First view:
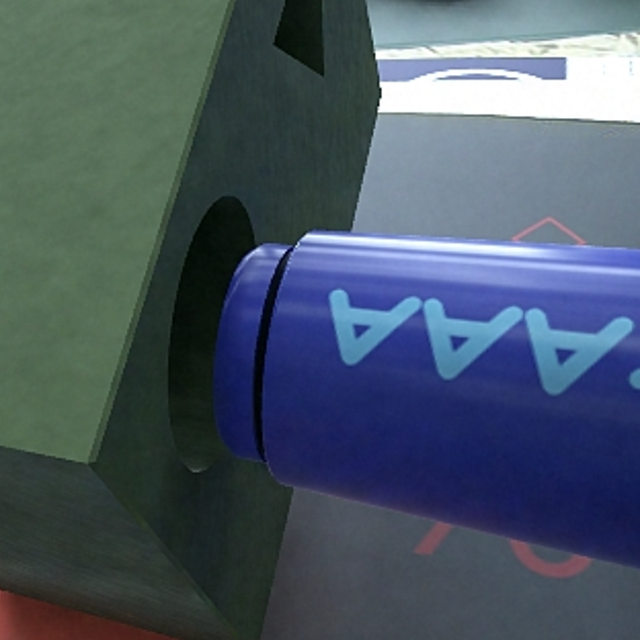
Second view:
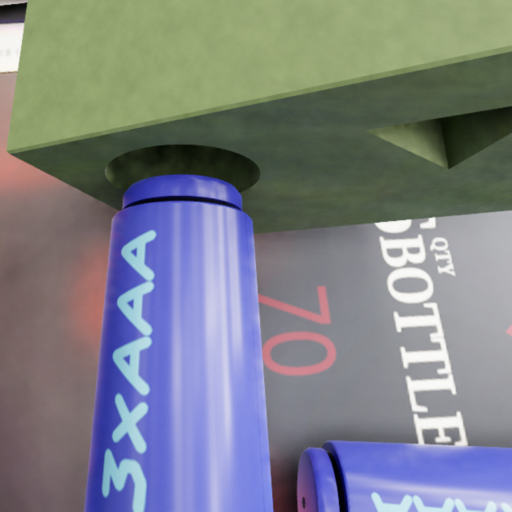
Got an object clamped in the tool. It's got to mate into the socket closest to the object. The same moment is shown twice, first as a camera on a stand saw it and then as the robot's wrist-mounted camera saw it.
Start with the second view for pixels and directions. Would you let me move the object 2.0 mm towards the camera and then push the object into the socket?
Yes. It's already straight, so go ahead.
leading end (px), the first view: (237, 347)
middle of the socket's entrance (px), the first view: (217, 333)
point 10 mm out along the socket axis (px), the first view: (295, 343)
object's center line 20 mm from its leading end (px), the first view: (399, 371)
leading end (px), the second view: (182, 189)
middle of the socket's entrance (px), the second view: (182, 177)
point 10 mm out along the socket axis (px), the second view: (182, 218)
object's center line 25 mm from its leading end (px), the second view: (181, 297)
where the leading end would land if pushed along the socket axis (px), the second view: (182, 180)
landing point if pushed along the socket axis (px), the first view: (219, 345)
